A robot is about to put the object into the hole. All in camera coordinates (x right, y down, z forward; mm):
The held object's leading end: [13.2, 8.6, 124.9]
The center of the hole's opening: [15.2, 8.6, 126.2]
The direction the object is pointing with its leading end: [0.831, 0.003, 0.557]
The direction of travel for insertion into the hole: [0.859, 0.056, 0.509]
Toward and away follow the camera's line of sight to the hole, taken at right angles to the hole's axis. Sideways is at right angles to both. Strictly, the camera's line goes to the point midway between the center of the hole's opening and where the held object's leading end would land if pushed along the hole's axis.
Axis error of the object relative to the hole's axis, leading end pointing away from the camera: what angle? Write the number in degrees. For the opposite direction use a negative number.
3.0
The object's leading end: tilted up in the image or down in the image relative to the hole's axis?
up
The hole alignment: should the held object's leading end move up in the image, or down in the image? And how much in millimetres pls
0 mm
